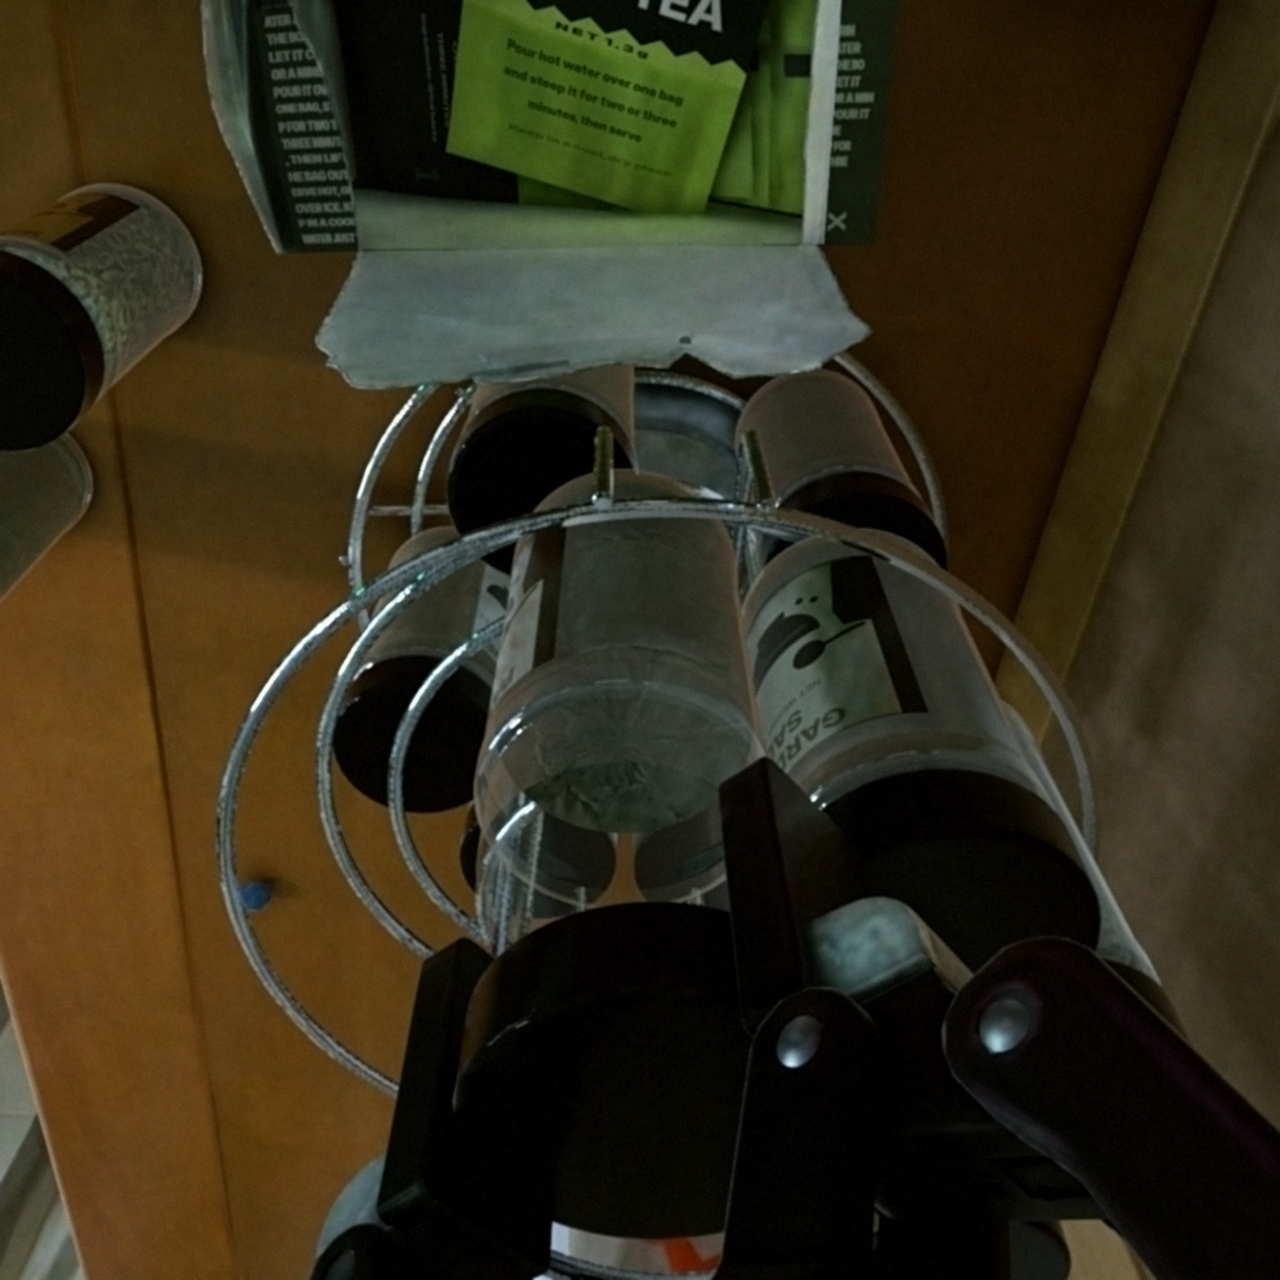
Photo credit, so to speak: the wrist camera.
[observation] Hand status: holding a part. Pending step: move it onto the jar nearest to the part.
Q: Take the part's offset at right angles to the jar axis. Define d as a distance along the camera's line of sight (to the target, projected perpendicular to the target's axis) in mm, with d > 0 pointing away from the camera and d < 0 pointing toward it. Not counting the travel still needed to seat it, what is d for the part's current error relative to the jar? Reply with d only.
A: 2.5
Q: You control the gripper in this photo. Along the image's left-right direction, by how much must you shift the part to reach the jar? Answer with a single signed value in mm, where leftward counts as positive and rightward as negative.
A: +3.7 mm
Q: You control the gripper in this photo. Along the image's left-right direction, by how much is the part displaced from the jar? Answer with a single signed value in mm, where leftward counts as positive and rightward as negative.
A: -3.7 mm
